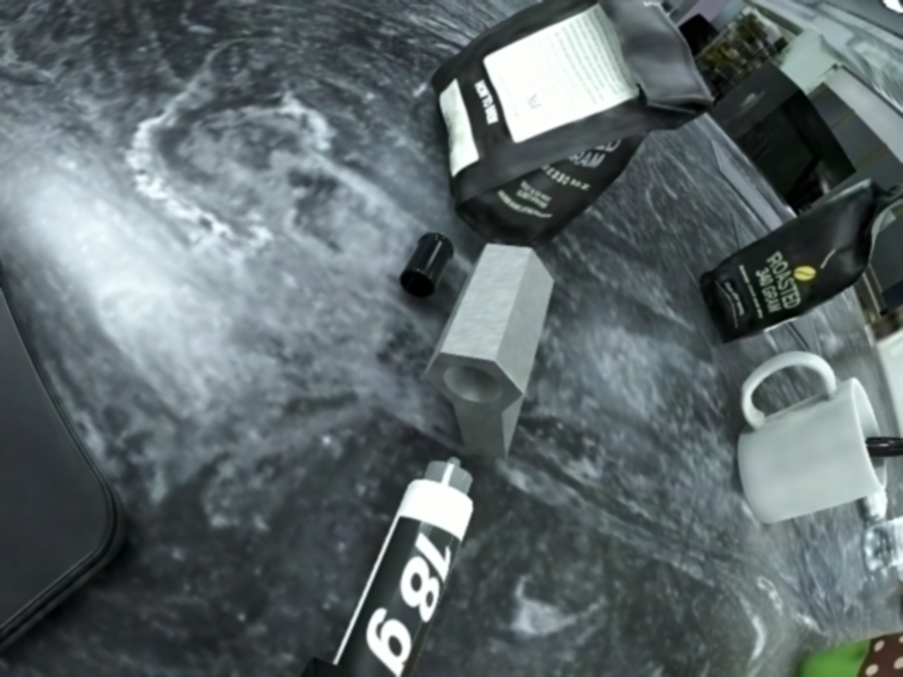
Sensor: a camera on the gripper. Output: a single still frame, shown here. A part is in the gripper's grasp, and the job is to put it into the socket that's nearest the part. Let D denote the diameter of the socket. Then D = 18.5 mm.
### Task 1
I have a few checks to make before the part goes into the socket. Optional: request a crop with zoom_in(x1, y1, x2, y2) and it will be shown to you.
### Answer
zoom_in(220, 207, 690, 677)
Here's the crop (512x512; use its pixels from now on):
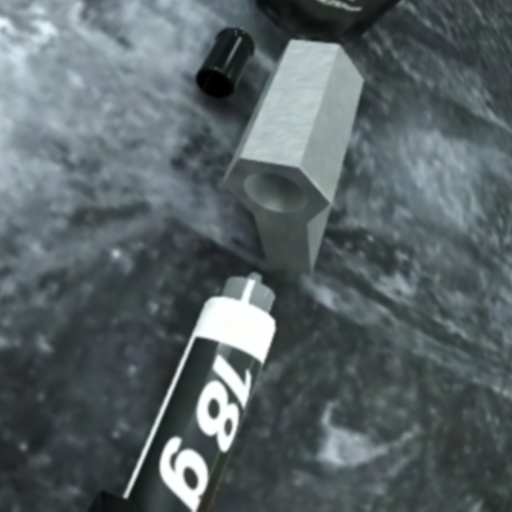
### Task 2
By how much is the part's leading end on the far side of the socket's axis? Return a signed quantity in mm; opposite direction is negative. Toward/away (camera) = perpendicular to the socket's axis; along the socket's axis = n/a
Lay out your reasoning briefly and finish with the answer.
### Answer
Leading end at (256, 273), socket at (275, 193)
Gap along the axis ≈ 26.5 mm
Pushed straight in, it lands at (286, 188)
Its miss has a component of 8.3 px to the near side
Scale that way ≈ 1.96 px/mm
Offset = 8.3 / 1.96 = 4.2 mm
=> -4.2
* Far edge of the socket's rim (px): (269, 209)
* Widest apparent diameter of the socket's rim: 66 px
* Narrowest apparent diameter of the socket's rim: 35 px
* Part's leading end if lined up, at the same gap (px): (244, 276)
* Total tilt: 1 degree
